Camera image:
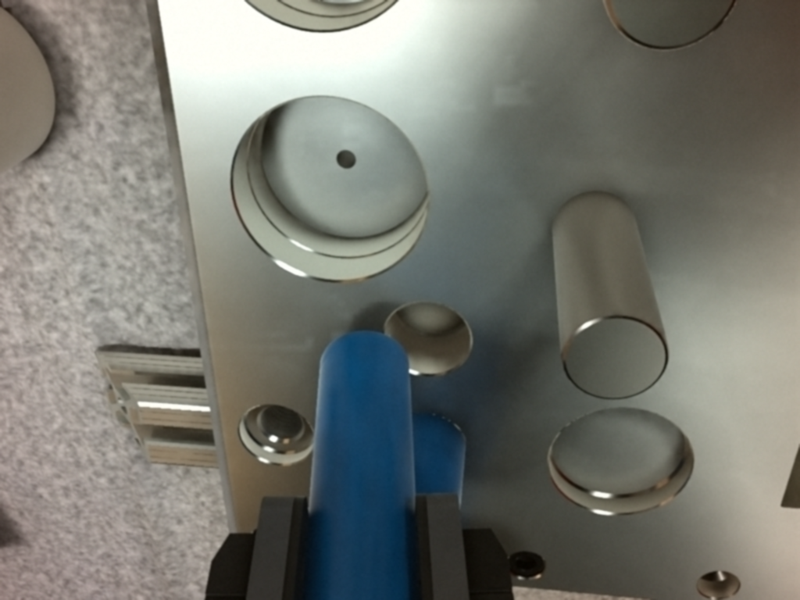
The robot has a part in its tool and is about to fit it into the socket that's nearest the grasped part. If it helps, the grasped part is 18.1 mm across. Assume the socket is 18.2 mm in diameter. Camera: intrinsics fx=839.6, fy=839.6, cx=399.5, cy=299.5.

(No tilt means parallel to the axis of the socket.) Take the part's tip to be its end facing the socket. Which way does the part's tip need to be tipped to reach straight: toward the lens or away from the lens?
Away from the lens, by 5°.
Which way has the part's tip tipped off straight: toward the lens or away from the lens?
Toward the lens, by 5°.
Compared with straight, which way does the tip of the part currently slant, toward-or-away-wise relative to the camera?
Toward the camera
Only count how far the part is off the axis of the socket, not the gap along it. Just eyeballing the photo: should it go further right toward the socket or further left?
It should go further right.
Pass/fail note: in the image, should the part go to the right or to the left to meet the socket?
To the right
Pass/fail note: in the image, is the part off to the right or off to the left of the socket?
Off to the left
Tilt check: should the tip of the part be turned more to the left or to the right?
right
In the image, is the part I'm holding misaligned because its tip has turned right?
No
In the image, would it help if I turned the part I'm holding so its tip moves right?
Yes
